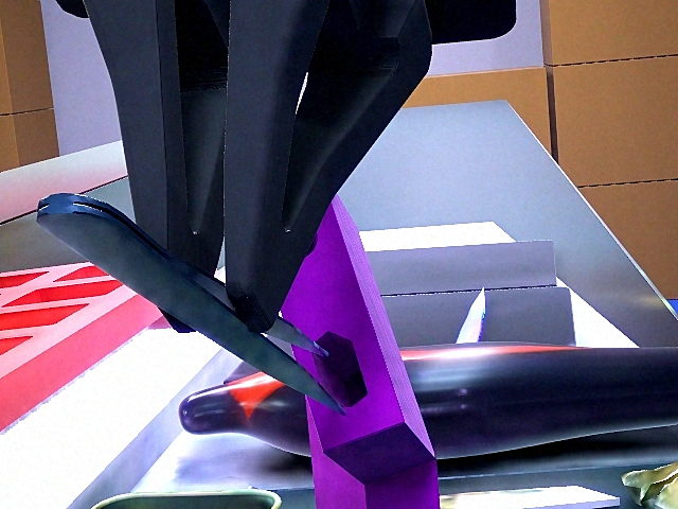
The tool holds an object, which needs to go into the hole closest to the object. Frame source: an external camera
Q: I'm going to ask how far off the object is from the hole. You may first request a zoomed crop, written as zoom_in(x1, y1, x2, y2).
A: zoom_in(190, 250, 440, 500)
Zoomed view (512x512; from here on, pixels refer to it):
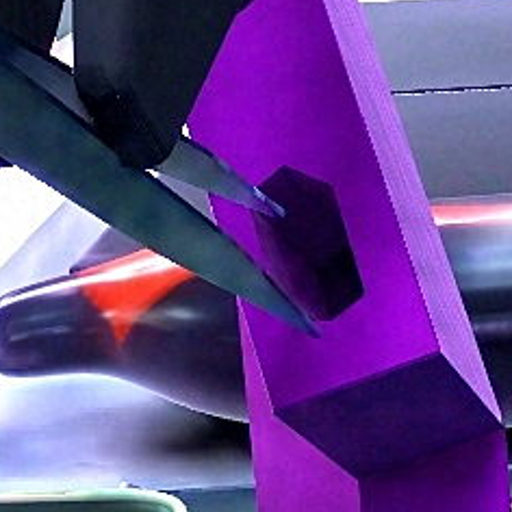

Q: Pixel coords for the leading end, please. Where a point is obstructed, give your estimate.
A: (300, 273)

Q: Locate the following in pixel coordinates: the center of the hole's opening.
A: (304, 243)

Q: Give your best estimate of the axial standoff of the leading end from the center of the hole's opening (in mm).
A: 10 mm

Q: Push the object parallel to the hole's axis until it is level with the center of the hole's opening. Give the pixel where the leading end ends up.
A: (321, 296)

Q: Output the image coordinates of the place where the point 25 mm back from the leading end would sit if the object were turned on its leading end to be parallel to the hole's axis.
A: (240, 211)

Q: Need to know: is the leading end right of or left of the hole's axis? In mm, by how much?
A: Right, 2 mm

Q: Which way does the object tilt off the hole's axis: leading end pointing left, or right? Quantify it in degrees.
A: Left, 1°

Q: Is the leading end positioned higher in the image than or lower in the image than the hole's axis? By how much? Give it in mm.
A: Lower, 6 mm

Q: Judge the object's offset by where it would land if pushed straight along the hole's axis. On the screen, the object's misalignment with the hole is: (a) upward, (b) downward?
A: (b) downward

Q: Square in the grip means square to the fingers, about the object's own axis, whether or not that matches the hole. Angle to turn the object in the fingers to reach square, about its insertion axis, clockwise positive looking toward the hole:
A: +17°

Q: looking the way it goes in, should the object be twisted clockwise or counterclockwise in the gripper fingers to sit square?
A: clockwise

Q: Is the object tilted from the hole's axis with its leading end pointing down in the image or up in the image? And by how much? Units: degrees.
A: Up, 6°

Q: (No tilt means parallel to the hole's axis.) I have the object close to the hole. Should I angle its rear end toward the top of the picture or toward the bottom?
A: Top

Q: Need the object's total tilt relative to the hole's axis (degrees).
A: 6°
